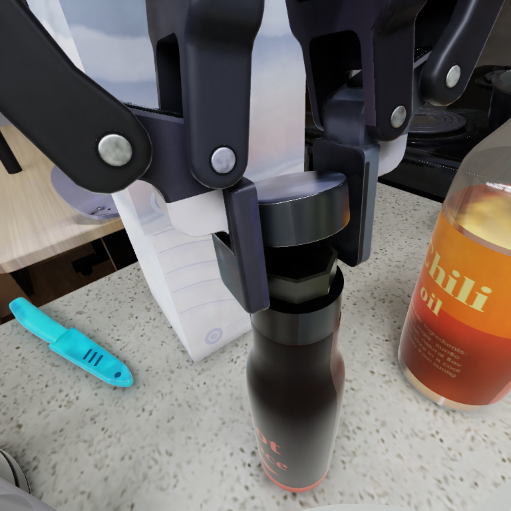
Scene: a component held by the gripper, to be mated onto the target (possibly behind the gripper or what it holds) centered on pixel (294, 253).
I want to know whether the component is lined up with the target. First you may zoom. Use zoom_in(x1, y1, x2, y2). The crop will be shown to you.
zoom_in(180, 170, 360, 350)
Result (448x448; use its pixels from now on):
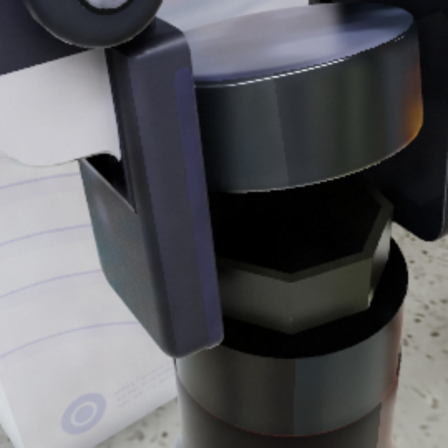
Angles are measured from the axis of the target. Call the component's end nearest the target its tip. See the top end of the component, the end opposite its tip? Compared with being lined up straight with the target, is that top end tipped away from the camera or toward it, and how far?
Away from the camera, 13.3 degrees.
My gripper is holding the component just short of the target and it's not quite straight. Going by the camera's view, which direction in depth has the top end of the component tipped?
Away from the camera
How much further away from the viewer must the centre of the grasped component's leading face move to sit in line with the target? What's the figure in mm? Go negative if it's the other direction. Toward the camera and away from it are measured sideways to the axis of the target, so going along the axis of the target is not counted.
0.3
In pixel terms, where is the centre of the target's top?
(284, 209)
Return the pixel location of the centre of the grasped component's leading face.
(280, 138)
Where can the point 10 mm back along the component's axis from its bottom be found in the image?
(269, 56)
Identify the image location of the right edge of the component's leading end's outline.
(421, 119)
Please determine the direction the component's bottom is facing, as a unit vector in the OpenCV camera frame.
[0.18, 0.90, 0.40]
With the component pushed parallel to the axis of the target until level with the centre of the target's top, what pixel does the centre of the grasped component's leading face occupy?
(281, 211)
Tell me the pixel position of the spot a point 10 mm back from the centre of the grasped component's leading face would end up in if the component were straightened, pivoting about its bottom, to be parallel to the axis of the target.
(280, 62)
